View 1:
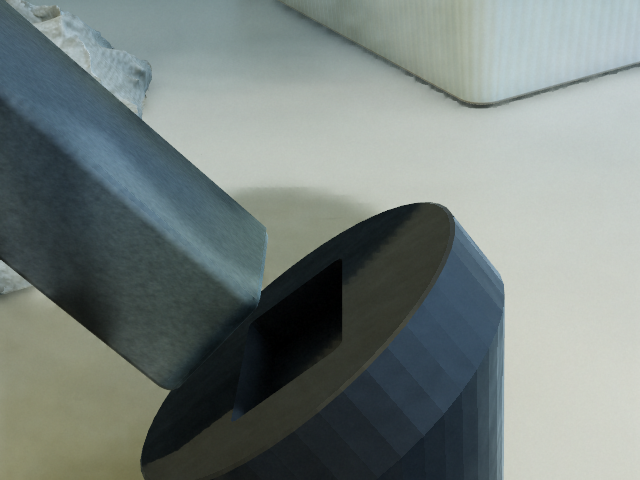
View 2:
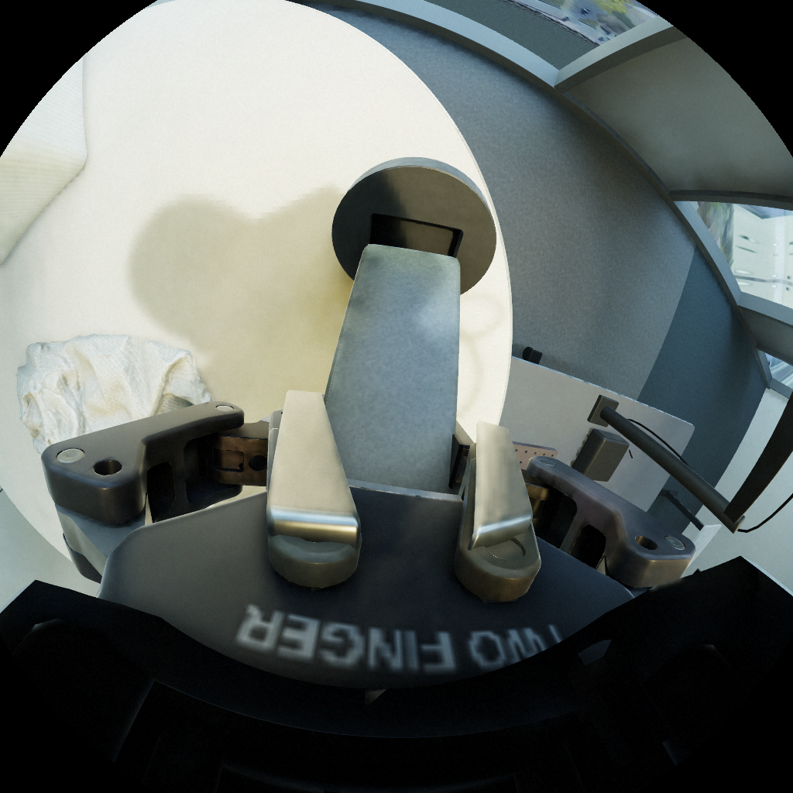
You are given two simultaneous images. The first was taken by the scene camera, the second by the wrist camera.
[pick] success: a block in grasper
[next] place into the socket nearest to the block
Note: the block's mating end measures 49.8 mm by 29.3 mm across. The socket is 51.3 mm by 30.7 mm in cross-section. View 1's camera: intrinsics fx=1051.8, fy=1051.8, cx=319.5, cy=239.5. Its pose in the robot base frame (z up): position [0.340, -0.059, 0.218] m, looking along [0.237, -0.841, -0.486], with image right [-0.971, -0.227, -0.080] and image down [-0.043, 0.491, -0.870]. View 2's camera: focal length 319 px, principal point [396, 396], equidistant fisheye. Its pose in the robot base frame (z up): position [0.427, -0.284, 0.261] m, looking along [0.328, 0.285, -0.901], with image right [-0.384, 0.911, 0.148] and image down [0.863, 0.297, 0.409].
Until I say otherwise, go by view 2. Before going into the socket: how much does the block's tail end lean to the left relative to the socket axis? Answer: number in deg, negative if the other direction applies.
+1
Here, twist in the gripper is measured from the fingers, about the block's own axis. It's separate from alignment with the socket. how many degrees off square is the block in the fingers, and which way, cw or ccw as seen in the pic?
3° ccw
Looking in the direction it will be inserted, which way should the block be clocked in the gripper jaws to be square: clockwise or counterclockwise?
Clockwise
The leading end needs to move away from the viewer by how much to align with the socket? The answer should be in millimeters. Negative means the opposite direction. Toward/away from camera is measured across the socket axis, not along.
-7.8
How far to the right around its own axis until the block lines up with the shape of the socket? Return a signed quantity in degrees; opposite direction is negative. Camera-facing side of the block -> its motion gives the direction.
+1
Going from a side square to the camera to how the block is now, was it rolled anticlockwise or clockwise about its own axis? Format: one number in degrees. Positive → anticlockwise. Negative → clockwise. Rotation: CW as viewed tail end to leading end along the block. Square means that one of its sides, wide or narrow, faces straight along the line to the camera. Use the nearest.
-2
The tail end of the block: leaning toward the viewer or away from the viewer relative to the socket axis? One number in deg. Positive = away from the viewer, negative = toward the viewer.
+8
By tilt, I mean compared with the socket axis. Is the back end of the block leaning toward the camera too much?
No
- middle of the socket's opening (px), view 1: [290, 333]
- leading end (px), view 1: [227, 310]
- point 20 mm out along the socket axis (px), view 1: [235, 271]
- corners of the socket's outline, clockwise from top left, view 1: [249, 323], [342, 255], [342, 345], [230, 424]
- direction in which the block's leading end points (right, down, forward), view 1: [0.73, 0.64, 0.22]
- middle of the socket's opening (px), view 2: [413, 243]
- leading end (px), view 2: [410, 268]
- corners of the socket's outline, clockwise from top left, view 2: [370, 212], [464, 230], [450, 274], [365, 258]
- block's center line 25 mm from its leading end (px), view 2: [405, 301]
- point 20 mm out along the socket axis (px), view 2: [410, 262]
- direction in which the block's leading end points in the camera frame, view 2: [0.12, -0.90, 0.42]
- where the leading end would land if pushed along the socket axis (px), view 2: [411, 255]
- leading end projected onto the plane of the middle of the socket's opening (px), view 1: [265, 352]
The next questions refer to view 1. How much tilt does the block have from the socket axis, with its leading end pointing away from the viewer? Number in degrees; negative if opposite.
-3
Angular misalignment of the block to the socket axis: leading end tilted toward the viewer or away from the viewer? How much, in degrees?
3 degrees toward
